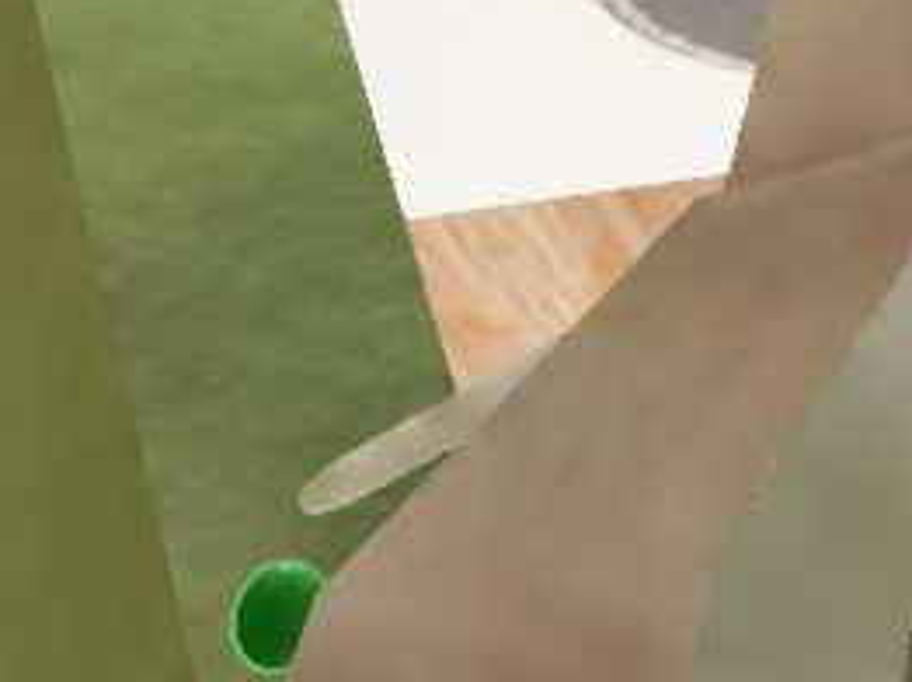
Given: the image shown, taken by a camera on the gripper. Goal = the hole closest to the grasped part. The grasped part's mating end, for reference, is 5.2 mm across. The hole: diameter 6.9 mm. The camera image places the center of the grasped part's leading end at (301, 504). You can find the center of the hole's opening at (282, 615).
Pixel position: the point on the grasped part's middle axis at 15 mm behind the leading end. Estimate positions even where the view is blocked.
(432, 432)
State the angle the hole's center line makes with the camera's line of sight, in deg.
31
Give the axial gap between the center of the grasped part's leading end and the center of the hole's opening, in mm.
9.2
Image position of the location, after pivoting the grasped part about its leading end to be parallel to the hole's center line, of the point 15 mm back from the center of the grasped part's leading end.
(426, 436)
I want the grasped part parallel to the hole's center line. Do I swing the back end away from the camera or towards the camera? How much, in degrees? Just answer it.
2 degrees towards
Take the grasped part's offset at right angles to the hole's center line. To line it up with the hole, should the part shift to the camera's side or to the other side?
the other side
